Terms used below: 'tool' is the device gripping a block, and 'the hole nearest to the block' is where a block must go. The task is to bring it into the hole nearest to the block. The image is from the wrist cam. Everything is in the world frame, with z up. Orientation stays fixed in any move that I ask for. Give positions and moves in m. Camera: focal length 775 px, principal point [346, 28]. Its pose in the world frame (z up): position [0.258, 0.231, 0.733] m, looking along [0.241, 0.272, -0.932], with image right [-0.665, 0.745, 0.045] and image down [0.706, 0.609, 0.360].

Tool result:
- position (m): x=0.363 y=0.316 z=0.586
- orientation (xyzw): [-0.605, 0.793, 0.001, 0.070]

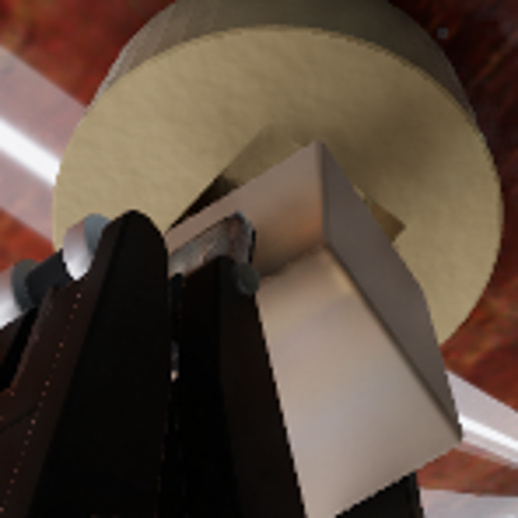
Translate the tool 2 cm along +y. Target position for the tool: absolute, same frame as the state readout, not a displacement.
x=0.363 y=0.336 z=0.586
